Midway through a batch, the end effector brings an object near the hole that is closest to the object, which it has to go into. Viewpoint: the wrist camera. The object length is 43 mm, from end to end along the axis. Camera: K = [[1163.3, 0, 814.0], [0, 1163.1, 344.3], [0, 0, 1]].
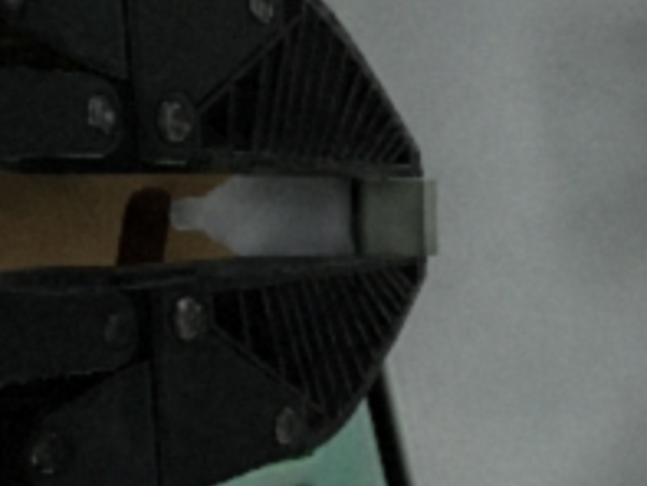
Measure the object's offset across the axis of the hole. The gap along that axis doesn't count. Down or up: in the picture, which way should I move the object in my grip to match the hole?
down
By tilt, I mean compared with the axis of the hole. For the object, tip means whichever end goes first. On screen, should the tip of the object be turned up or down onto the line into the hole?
up
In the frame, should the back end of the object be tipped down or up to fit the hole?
down
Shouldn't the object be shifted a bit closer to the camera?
Yes
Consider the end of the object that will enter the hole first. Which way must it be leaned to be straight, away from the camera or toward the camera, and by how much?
Toward the camera, 7°
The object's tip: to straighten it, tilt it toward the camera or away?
Toward, by 7°.
